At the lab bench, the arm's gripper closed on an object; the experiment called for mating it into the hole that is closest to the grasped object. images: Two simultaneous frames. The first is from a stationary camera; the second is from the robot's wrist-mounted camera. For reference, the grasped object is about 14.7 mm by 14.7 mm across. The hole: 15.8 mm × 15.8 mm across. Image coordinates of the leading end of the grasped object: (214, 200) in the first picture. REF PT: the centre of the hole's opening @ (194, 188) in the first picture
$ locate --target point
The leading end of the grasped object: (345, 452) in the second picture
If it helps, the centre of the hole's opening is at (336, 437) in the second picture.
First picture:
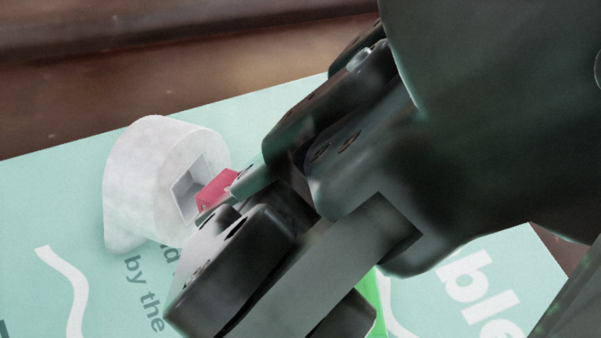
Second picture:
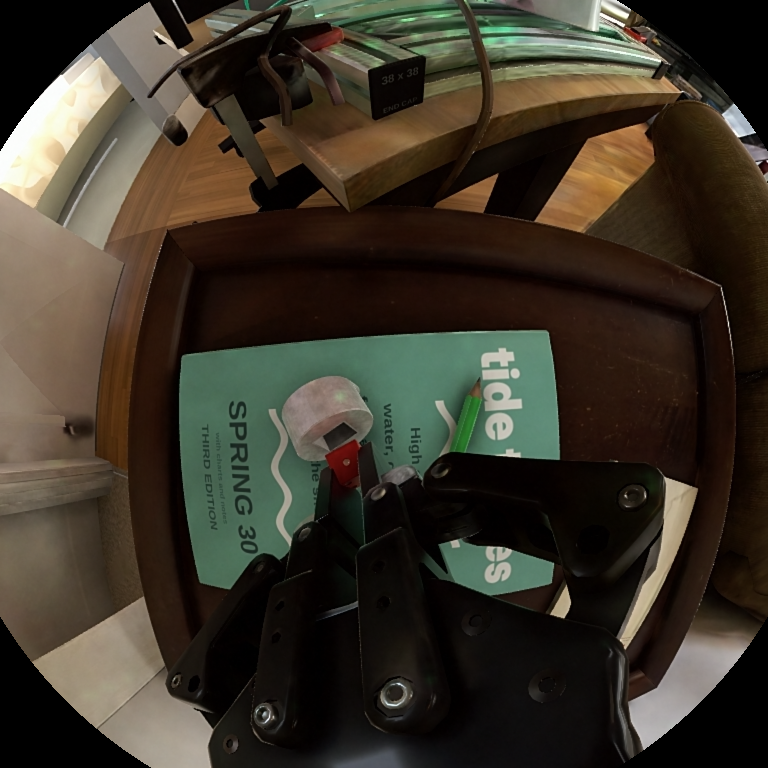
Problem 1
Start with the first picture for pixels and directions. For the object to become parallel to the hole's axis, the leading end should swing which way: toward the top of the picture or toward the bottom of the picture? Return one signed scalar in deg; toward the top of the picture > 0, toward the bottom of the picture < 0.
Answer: -2
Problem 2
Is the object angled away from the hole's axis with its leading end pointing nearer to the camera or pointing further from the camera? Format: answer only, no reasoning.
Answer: Further
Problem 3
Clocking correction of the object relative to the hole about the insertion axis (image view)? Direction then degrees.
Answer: CCW 6 deg
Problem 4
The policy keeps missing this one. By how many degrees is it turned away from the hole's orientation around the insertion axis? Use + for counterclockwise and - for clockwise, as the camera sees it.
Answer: -6°
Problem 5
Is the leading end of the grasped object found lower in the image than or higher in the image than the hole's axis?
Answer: Lower
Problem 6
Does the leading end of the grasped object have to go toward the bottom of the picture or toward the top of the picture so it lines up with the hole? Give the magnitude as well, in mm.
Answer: 1 mm up
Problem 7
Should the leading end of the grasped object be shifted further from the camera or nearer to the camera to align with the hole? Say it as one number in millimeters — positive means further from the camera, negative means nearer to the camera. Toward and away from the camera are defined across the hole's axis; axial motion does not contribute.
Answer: -2
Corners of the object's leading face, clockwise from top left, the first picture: (193, 196), (225, 166), (235, 204), (204, 233)
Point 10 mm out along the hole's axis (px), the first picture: (221, 197)
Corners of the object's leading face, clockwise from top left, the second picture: (324, 455), (354, 438), (364, 449), (336, 464)
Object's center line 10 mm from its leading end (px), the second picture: (354, 471)
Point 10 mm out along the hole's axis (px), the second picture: (346, 456)
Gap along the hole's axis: 7 mm
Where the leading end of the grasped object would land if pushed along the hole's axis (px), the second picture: (338, 439)
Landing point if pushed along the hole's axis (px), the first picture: (196, 194)
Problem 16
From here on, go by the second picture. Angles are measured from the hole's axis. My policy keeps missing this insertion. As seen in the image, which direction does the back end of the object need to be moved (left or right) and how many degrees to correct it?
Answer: Right, 3 degrees
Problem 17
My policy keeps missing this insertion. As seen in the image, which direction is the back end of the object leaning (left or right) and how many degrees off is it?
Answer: Left, 3 degrees
